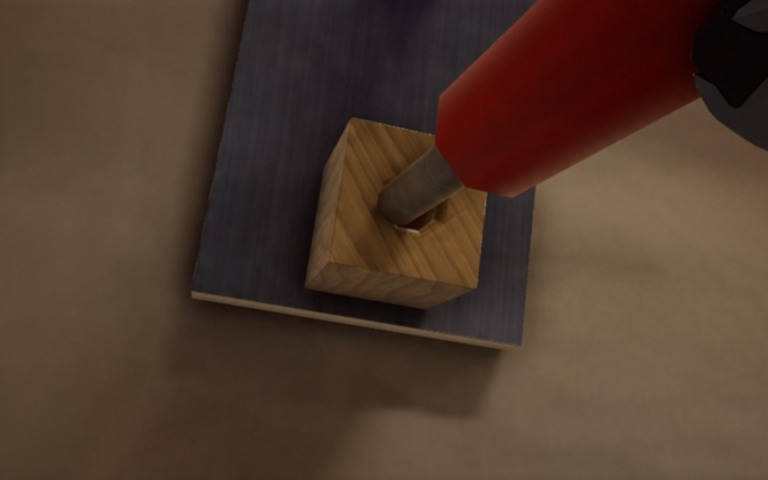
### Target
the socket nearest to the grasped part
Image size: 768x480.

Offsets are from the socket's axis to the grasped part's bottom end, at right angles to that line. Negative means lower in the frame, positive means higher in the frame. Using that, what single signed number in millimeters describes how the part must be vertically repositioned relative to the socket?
+1.0 mm
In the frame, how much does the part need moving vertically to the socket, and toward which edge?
1.0 mm, toward the top edge
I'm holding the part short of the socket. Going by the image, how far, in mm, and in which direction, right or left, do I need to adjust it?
3.7 mm, right
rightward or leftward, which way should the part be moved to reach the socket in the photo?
rightward
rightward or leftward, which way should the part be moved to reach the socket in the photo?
rightward
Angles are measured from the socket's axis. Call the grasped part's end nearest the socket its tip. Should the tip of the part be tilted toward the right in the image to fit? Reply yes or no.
yes
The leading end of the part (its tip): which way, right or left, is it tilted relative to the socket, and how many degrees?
Left, 6°
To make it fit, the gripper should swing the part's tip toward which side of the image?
Right
